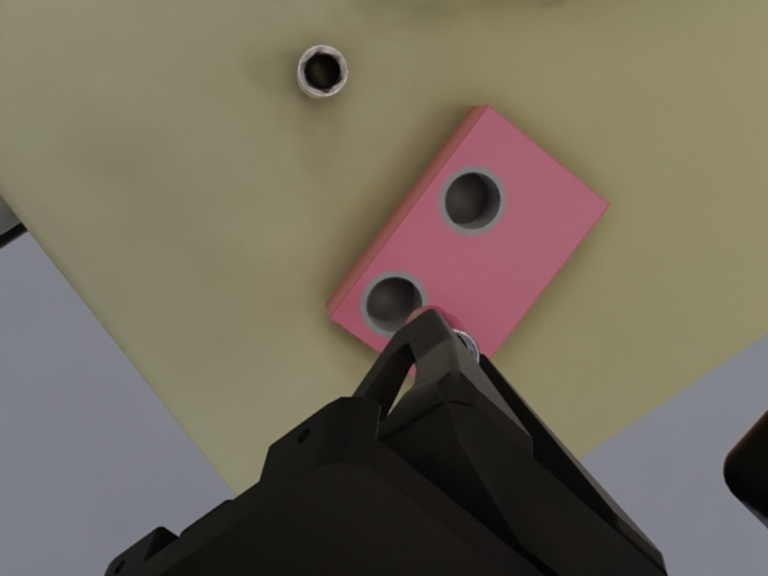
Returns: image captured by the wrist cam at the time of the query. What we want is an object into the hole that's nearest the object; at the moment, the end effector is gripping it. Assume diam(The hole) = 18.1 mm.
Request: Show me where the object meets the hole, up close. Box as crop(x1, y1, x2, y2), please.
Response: crop(340, 220, 520, 400)
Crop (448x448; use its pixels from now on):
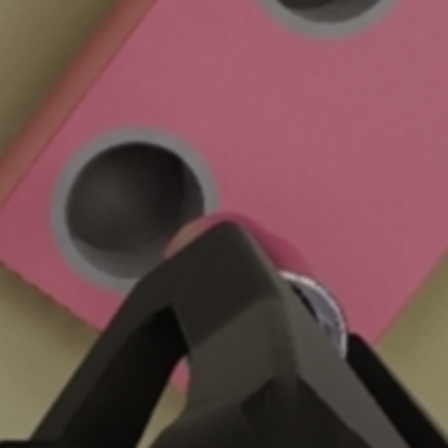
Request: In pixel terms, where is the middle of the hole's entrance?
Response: (135, 211)
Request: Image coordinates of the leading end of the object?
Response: (220, 269)
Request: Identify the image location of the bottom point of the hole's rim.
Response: (135, 279)
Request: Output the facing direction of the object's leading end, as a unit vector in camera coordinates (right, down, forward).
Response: [-0.15, -0.29, 0.95]
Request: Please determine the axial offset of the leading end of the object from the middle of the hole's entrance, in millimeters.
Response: 24.8
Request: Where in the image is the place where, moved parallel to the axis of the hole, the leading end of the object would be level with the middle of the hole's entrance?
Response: (184, 222)
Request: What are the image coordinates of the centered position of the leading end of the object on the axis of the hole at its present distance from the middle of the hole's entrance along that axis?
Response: (166, 257)
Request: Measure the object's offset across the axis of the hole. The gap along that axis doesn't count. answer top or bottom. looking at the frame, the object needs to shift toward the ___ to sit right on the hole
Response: top
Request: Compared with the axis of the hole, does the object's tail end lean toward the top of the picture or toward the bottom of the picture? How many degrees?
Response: 5.3 degrees down
